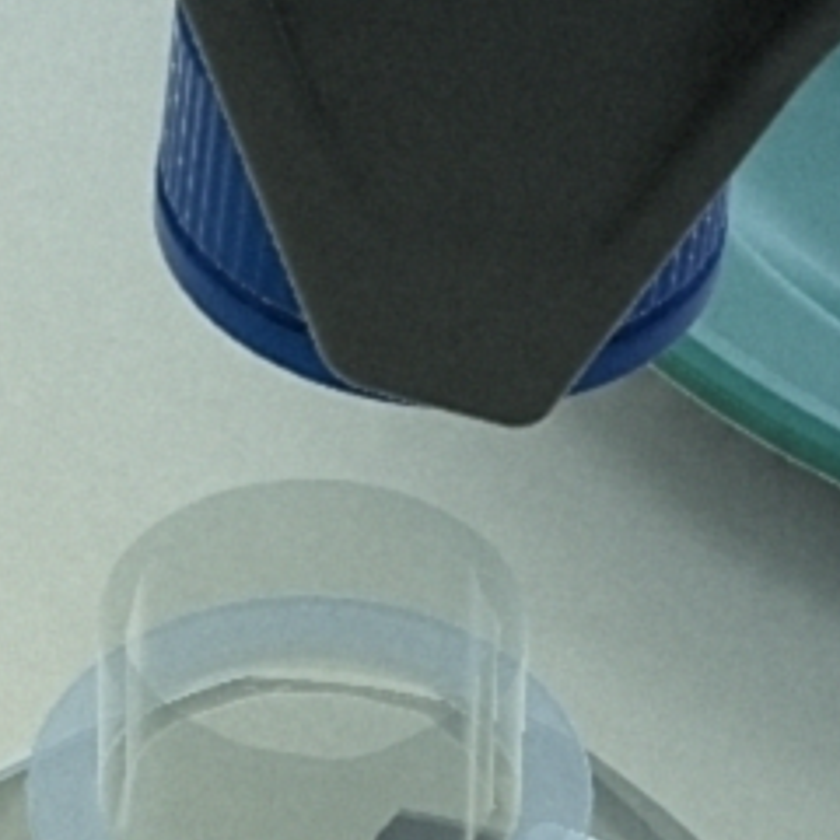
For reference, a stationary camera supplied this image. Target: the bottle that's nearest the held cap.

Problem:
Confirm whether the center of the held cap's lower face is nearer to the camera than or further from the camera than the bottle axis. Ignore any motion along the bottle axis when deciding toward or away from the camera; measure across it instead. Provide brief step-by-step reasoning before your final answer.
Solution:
Bottom at (437, 225), bottle at (312, 621)
Gap along the axis ≈ 28.0 mm
Pushed straight on, it lands at (424, 615)
Its miss has a component of 9.3 px further from the camera
Scale that way ≈ 12.31 px/mm
Offset = 9.3 / 12.31 = 0.8 mm
Answer: further

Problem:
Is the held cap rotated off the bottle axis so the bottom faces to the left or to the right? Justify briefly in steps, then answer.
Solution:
Bottom at (437, 225)
10 mm back along its center line: (455, 76)
If it were straight, that would be at (442, 77)
The difference has a component of 13.2 px to the right
At about 19.33 px/mm, that's 13.2 / 19.33 = 0.7 mm
Its rear end leans asin(0.7 / 10) = 4° that way, so its bottom points to the left
Answer: left

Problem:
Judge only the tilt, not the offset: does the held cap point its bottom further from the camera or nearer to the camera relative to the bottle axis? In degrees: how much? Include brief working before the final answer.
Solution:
Bottom at (437, 225)
10 mm back along its center line: (455, 76)
If it were straight, that would be at (442, 77)
The difference has a component of 1.6 px further from the camera
At about 12.15 px/mm, that's 1.6 / 12.15 = 0.1 mm
Its rear end leans asin(0.1 / 10) = 1° that way, so its bottom points nearer to the camera
Answer: 1 degree nearer

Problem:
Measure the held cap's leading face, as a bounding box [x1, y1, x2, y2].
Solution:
[152, 48, 720, 413]

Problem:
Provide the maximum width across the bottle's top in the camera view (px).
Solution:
424

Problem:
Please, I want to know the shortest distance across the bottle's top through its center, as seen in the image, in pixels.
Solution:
288

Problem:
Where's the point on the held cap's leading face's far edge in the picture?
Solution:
(439, 49)

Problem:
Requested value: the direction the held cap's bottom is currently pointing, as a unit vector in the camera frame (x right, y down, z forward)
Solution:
[-0.04, 0.72, 0.69]

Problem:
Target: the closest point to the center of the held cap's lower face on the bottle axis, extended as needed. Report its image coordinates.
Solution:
(319, 232)

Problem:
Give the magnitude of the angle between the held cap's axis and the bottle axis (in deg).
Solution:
4
